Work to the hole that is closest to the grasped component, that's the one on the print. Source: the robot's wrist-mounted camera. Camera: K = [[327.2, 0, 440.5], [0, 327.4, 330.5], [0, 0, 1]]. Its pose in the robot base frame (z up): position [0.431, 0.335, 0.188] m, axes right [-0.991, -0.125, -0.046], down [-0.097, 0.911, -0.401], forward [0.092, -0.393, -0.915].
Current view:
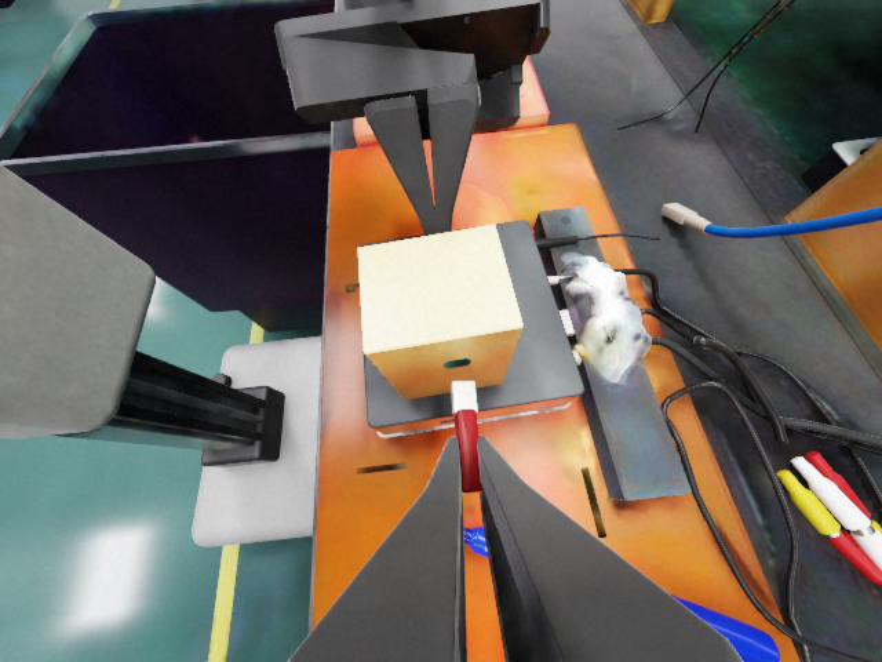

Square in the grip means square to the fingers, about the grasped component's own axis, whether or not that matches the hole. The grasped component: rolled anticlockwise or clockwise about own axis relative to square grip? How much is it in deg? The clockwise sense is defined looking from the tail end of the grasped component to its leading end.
Unclear from this view: probably between 35° clockwise and 7° clockwise. I'd look again from closer, or from another side.

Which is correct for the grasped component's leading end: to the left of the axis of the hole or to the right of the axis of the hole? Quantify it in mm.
0.6 mm right

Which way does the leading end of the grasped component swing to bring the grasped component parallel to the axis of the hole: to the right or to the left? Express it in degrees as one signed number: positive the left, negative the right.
6

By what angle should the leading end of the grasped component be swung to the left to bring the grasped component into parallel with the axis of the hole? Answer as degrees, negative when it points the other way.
6

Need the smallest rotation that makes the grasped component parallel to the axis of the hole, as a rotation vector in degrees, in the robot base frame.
[1, 0, 5]

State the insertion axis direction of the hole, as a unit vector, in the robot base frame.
[0.27, -0.96, 0.00]
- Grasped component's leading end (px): x=462, y=382
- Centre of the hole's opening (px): x=457, y=363
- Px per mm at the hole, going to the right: 2.8
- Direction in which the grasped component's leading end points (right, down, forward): [-0.05, -0.92, 0.39]
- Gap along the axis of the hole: 6.9 mm
